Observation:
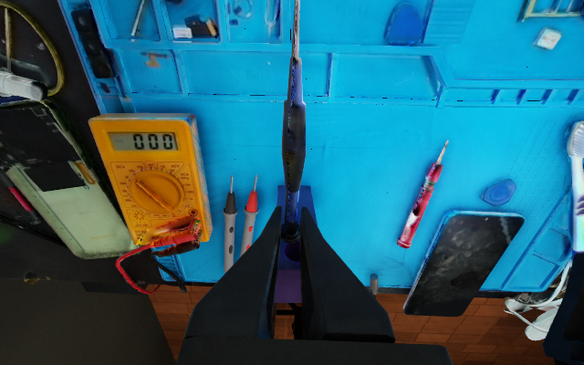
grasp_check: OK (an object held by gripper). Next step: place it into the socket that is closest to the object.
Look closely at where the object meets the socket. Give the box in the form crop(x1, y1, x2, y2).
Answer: crop(190, 140, 340, 290)
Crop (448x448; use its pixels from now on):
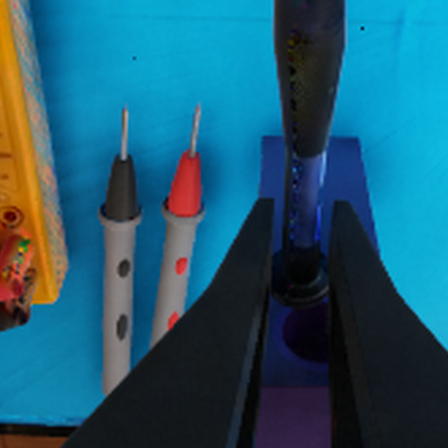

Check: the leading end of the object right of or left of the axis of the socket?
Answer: Left

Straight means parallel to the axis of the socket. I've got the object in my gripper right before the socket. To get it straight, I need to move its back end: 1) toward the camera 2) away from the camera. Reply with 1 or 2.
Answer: 2

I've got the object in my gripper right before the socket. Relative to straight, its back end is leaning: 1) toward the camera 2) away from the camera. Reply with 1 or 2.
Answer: 1
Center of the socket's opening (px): (321, 330)
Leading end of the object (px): (299, 283)
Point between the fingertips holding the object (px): (302, 218)
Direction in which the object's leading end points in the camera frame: [-0.03, 0.76, 0.65]
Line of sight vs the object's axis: 37°
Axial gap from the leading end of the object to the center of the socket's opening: 11.4 mm
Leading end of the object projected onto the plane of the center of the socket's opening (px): (297, 324)
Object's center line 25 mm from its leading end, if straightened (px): (302, 182)
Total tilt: 11°
